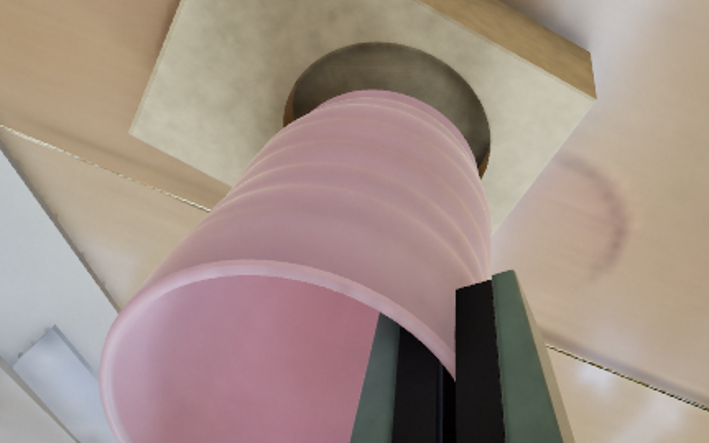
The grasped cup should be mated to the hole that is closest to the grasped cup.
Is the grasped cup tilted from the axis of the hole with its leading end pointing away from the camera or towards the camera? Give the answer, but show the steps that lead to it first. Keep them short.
If it were straight, the grasped cup would be seen about 35° from end-on
It's seen about 32° from end-on
Its rear end leans 35 - 32 = 3° towards the camera, so its leading end points away from the camera
Answer: away
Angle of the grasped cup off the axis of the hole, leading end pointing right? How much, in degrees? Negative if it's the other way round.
2
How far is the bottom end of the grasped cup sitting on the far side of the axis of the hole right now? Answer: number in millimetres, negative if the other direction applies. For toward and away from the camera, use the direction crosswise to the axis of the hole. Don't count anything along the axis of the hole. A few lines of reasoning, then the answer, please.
Leading end at x=382, y=176, hole at x=385, y=139
Gap along the axis ≈ 2.7 mm
Pushed straight in, it lands at x=384, y=171
Its miss has a component of 31.1 px away from the camera
Scale that way ≈ 2.73 px/mm
Offset = 31.1 / 2.73 = 11.4 mm
Answer: 11.4
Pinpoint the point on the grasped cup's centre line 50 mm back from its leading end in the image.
x=344, y=276
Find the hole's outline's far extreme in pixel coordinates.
x=359, y=218
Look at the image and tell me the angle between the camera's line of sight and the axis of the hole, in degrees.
32 degrees
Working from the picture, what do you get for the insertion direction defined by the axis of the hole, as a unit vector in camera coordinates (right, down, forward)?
[0.15, -0.47, 0.87]
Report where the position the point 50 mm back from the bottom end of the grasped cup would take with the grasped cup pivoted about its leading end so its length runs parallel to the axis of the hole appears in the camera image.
x=348, y=283
